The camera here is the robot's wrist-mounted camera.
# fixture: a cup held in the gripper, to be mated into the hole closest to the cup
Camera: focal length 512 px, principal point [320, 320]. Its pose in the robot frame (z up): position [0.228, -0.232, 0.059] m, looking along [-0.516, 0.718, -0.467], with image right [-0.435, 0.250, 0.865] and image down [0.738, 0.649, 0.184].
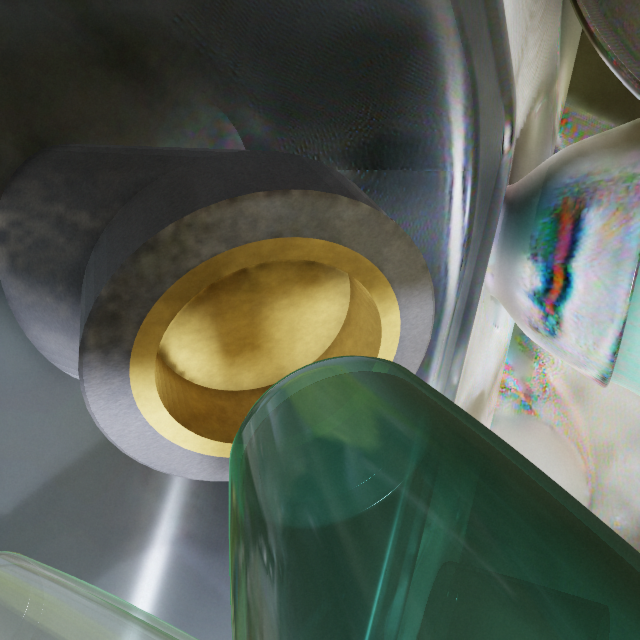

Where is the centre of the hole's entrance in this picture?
[275, 362]
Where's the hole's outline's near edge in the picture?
[233, 272]
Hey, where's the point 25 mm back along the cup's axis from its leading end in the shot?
[363, 501]
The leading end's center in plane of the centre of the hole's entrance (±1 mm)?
No
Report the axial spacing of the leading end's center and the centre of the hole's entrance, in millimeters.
20
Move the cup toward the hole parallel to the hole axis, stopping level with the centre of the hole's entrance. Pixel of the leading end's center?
[308, 389]
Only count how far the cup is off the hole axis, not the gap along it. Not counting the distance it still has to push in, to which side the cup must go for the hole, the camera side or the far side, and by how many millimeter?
To the camera side, 16 mm.
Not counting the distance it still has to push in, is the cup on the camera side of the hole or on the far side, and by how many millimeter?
On the far side, 16 mm.
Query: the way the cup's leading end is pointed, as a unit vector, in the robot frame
[-0.63, 0.18, -0.75]
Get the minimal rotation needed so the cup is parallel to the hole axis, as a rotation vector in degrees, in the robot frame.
[-4, 2, 4]
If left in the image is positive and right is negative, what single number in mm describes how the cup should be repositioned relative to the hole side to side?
+6 mm
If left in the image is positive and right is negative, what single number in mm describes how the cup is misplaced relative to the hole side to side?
-6 mm
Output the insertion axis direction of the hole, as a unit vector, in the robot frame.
[-0.66, 0.09, -0.74]
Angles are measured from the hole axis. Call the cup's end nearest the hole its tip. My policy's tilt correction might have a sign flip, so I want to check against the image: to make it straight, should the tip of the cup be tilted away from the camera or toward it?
The tip should be tilted toward the camera.
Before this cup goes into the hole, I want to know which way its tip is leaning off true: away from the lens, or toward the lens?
Away from the lens
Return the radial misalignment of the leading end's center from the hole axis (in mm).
17
